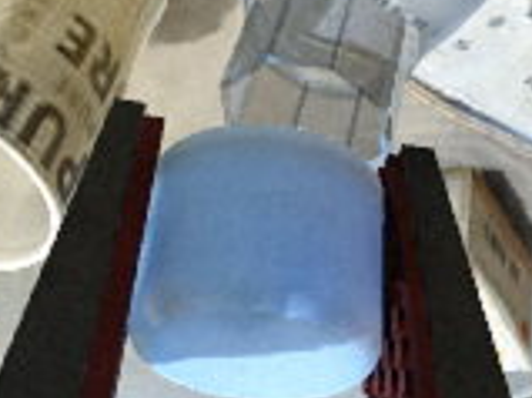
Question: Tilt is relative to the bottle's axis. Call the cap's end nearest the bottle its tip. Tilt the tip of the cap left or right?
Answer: Right
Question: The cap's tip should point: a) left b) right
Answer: b
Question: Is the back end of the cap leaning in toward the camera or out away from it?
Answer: away
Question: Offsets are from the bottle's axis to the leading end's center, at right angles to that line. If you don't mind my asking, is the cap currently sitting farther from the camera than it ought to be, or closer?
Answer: farther
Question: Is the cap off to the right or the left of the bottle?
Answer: It's off to the left.
